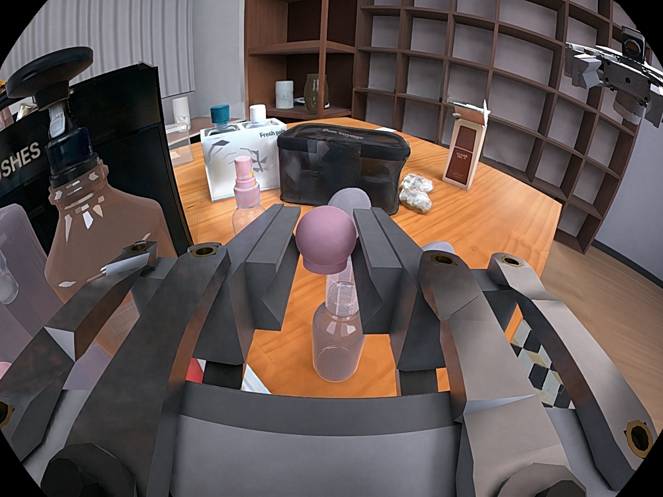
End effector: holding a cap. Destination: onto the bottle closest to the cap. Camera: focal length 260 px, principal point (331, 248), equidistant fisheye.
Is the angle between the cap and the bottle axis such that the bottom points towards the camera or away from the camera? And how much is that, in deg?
towards, 13 degrees
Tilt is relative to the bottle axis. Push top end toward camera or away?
toward
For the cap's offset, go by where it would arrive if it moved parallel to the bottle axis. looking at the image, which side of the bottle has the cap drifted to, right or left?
left
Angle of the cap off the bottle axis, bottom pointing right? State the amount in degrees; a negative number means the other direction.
1
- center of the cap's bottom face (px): (324, 263)
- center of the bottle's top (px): (346, 273)
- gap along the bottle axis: 5.3 mm
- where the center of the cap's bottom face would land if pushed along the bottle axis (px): (324, 272)
